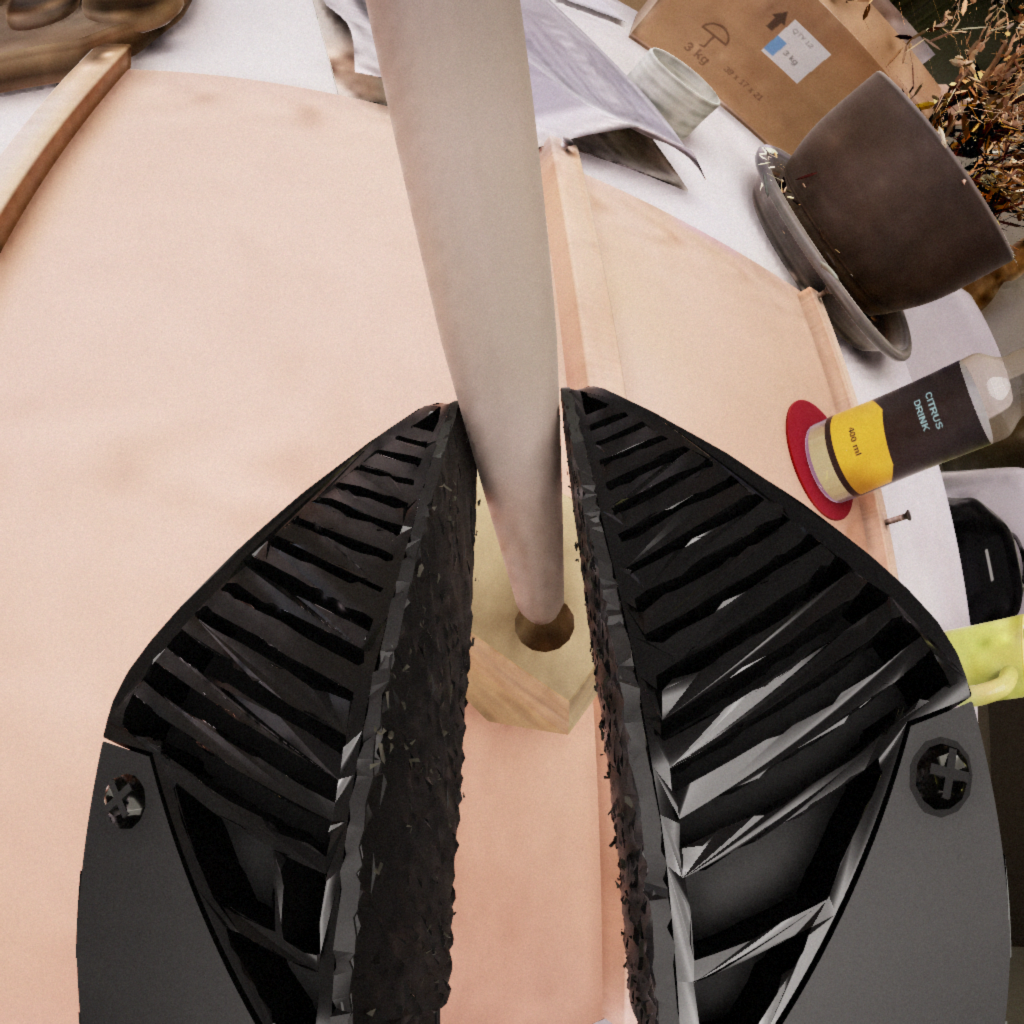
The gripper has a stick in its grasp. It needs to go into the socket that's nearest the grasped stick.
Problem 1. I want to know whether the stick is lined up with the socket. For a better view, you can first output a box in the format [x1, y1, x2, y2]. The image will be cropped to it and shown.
[440, 470, 670, 700]
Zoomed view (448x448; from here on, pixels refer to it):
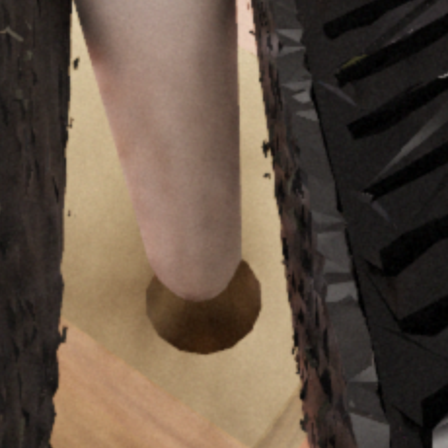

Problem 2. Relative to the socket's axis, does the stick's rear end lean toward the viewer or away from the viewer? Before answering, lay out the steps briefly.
If it were straight, the stick would be seen about 22° from end-on
It's seen about 30° from end-on
Its rear end leans 30 - 22 = 8° away from the viewer, so its leading end points toward the viewer
Answer: Away

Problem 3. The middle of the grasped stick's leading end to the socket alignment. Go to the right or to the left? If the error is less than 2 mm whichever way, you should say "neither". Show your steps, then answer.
Leading end at (198, 273), socket at (203, 299)
Gap along the axis ≈ 6.8 mm
Pushed straight in, it lands at (201, 297)
Its miss has a component of 2.2 px to the left
Scale that way ≈ 9.72 px/mm
Offset = 2.2 / 9.72 = 0.2 mm
Answer: neither

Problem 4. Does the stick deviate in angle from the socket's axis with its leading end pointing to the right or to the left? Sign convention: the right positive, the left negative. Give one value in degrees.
+1
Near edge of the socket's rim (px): (209, 354)
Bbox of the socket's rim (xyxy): [146, 246, 261, 353]
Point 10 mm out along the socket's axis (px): (199, 262)
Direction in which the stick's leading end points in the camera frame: [0.12, 0.65, 0.75]
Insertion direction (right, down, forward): [0.09, 0.53, 0.84]
